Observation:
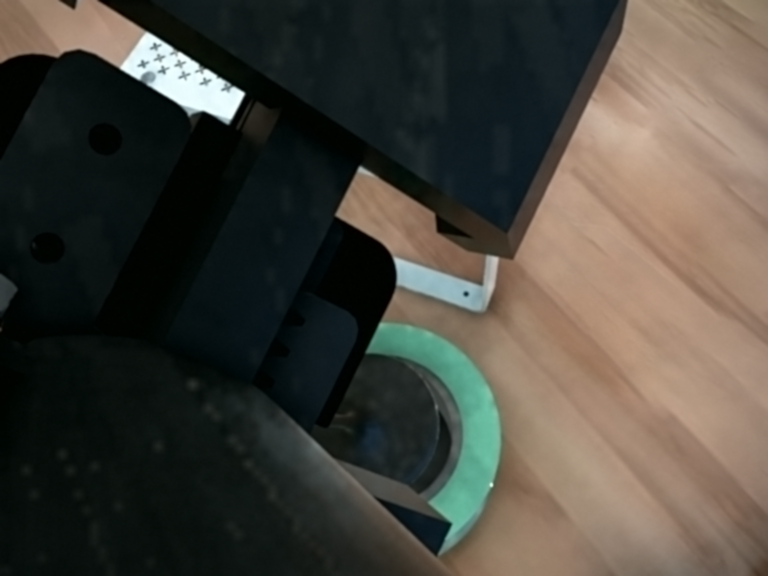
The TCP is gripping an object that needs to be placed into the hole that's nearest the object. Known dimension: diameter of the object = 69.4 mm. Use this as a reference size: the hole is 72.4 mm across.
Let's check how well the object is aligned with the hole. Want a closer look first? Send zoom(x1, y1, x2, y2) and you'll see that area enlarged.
zoom(230, 296, 510, 576)
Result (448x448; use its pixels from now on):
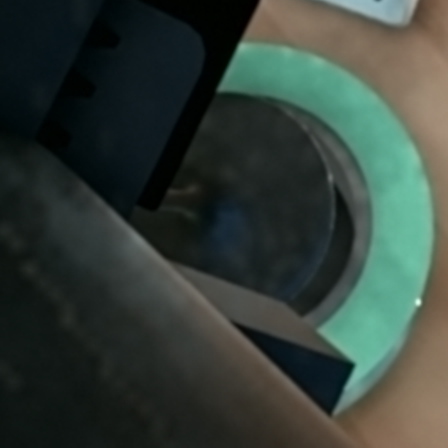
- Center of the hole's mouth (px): (241, 217)
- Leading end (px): (223, 204)
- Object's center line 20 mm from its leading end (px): (204, 203)
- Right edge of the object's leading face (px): (334, 201)
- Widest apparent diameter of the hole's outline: 230 px
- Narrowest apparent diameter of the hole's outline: 224 px
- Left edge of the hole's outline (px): (127, 220)
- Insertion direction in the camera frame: [0.08, 0.43, 0.90]
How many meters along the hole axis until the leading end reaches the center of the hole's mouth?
Hard to tell when looking along the axis: roughly 0.0030 to 0.0400 m. A look from the side would settle it.
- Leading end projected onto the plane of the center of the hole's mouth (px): (228, 215)
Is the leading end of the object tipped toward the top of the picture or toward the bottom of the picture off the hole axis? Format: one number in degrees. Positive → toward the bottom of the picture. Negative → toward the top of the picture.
-13
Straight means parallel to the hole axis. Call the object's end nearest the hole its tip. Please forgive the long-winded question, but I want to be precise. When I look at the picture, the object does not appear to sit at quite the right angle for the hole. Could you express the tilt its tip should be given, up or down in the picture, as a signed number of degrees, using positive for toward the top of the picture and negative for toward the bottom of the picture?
-13°
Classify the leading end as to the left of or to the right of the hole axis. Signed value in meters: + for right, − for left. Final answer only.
-0.0041
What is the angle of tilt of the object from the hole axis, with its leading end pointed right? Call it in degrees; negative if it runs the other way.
11
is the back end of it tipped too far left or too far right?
left
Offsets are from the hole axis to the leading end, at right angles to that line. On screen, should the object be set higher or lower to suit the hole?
lower
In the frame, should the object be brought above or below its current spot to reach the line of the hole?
Below
